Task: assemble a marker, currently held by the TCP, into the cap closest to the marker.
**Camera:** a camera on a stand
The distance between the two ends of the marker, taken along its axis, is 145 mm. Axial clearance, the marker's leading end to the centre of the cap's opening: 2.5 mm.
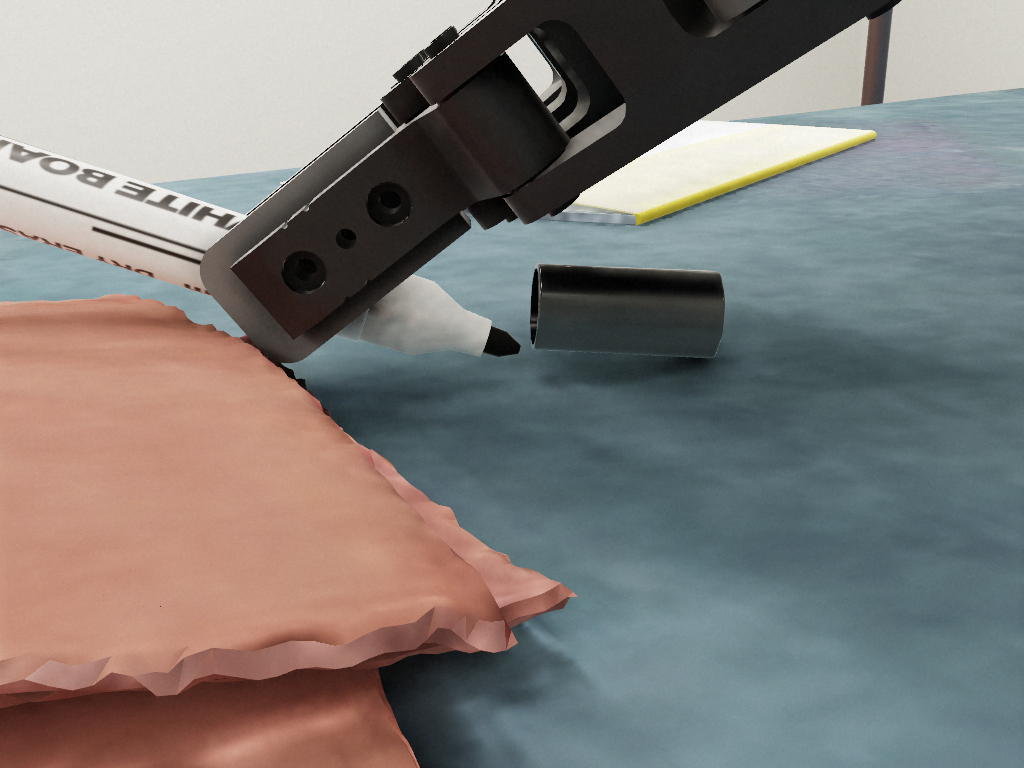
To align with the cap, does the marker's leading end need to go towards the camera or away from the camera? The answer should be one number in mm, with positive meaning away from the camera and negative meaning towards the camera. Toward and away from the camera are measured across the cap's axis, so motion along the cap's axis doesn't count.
2.2

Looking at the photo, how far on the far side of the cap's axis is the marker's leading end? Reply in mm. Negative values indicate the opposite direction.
-2.2

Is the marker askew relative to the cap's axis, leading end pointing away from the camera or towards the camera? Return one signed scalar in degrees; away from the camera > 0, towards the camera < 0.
3

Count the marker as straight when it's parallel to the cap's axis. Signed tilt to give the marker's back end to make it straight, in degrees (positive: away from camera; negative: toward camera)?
+3°

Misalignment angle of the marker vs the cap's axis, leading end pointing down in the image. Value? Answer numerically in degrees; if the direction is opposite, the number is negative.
15

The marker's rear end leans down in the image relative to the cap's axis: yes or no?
no

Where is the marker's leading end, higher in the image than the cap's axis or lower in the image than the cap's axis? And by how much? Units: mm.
7.4 mm lower

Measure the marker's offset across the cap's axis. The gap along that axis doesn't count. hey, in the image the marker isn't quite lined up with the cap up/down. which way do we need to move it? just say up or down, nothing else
up

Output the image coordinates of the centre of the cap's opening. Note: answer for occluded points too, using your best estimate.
[534, 306]

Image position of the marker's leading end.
[519, 349]

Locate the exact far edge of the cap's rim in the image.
[530, 307]

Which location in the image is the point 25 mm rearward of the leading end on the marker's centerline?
[376, 303]

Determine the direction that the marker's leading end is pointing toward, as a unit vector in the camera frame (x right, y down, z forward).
[0.94, 0.30, 0.14]

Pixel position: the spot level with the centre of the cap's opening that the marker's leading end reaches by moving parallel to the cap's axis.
[533, 350]
